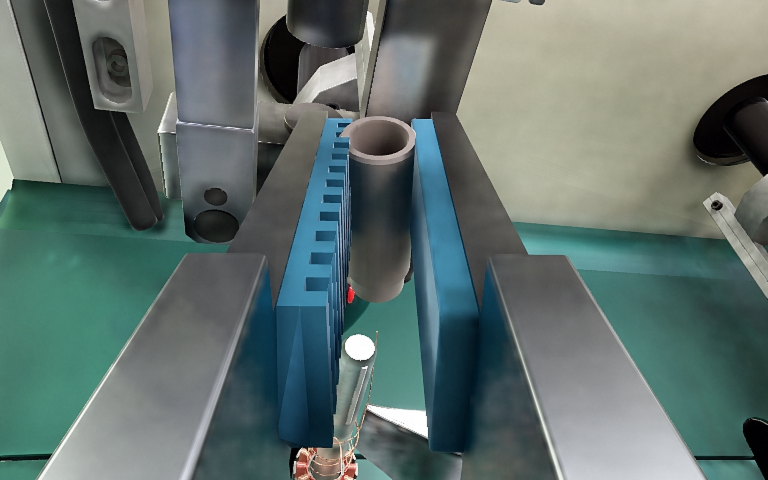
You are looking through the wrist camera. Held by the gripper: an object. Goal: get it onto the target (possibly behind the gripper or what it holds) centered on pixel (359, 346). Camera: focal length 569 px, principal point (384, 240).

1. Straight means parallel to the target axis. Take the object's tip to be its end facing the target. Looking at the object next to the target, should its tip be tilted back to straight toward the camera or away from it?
Its tip should be tilted back toward the camera.

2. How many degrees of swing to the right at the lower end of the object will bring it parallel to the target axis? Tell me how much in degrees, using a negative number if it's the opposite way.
-9

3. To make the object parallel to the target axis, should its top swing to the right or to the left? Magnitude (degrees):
9° right
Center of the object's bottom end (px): (377, 282)
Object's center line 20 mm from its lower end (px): (378, 195)
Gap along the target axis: 20.7 mm
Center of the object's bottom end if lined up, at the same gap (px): (377, 280)
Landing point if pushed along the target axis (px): (359, 347)
